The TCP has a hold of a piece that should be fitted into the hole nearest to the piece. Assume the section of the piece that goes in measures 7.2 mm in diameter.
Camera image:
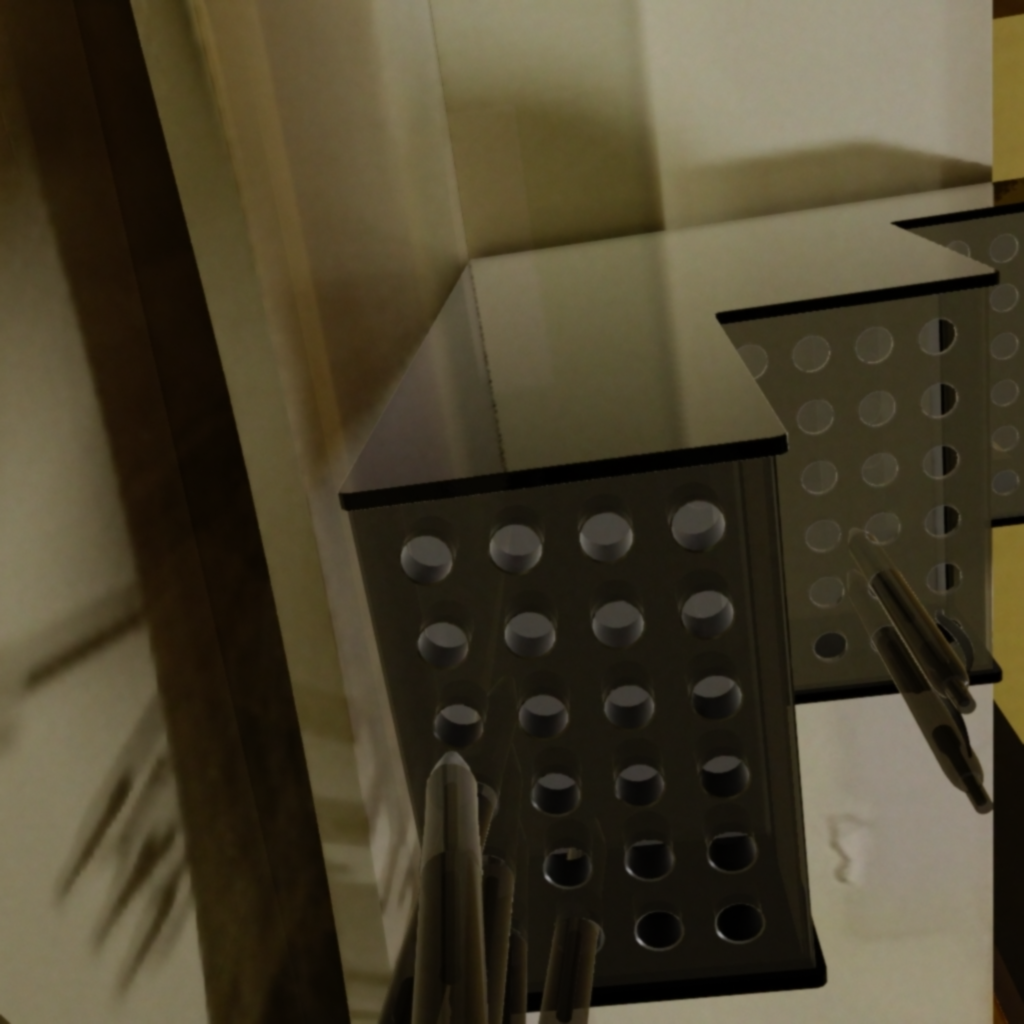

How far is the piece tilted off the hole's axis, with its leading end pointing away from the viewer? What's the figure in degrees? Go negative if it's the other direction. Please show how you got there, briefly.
If it were straight, the piece would be seen about 33° from end-on
It's seen about 22° from end-on
Its back end leans 33 - 22 = 11° toward the viewer, so its leading end points away from the viewer
Answer: 11
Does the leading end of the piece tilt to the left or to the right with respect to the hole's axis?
left
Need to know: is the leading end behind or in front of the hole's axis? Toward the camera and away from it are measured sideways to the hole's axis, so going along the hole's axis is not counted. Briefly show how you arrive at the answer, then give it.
Leading end at (451, 757), hole at (458, 726)
Gap along the axis ≈ 8.1 mm
Pushed straight in, it lands at (455, 737)
Its miss has a component of 11.4 px away from the viewer
Scale that way ≈ 3.84 px/mm
Offset = 11.4 / 3.84 = 3.0 mm
Answer: behind
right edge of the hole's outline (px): (482, 731)
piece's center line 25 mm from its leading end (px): (451, 805)
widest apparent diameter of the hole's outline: 48 px
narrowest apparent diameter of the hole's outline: 42 px
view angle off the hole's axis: 32 deg
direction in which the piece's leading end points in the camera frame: [-0.05, -0.17, 0.98]
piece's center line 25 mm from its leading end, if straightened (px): (437, 826)
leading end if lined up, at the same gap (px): (454, 746)
